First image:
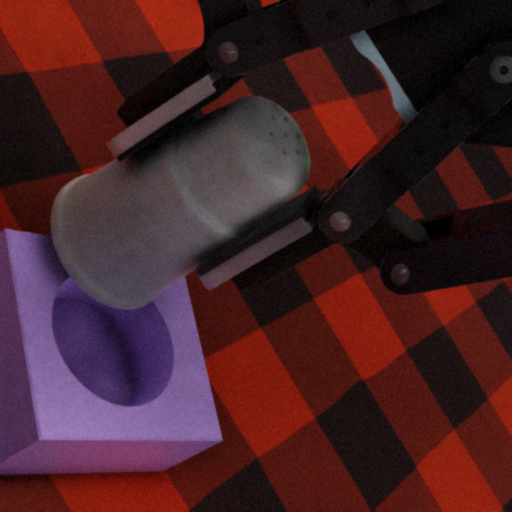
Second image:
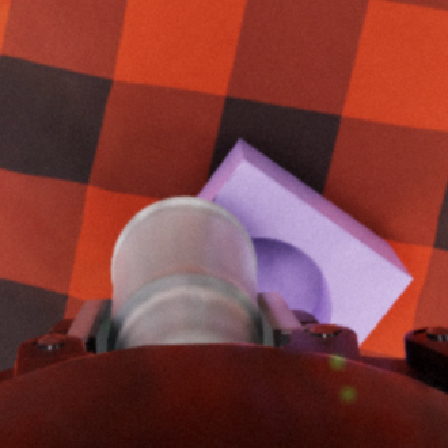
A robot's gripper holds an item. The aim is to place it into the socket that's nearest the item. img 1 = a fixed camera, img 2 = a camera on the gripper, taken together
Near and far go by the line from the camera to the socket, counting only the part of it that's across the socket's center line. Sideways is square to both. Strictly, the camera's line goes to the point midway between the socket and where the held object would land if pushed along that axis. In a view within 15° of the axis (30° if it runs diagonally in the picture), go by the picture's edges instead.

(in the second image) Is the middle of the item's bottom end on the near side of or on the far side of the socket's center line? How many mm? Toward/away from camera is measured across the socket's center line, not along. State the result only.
Near side, 15.3 mm
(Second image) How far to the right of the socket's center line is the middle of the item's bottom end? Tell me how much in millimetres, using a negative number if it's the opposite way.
-22.7
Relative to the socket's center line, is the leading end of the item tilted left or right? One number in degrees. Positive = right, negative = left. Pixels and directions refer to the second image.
-4
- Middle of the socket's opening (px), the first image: [115, 336]
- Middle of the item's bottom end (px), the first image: [108, 243]
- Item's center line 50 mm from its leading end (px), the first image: [225, 172]
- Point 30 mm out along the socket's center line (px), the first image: [180, 293]
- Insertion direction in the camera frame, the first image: [-0.68, 0.44, 0.59]
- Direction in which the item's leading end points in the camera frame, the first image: [-0.72, 0.38, 0.59]
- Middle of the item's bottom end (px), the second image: [183, 265]
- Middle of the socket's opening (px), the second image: [259, 306]
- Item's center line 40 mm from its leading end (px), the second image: [187, 334]
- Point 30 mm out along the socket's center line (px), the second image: [266, 360]
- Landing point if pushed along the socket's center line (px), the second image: [184, 257]
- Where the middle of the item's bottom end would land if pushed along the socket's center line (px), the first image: [95, 252]
